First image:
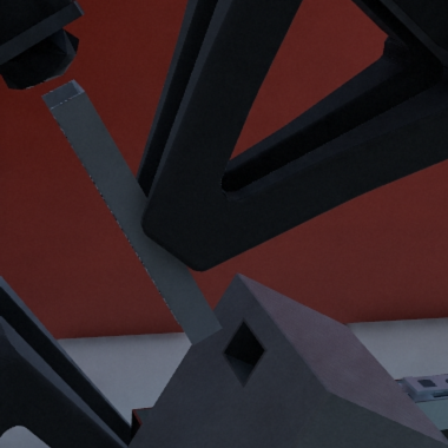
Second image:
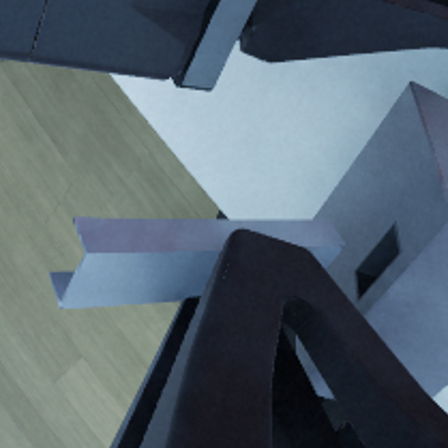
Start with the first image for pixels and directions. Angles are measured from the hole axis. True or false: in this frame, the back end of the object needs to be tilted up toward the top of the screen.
False

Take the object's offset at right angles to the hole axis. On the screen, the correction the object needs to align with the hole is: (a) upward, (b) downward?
(b) downward

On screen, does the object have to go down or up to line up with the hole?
Down

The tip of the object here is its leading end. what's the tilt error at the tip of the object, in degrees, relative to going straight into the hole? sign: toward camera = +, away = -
-4°

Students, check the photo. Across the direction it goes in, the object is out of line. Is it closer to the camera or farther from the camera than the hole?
Closer
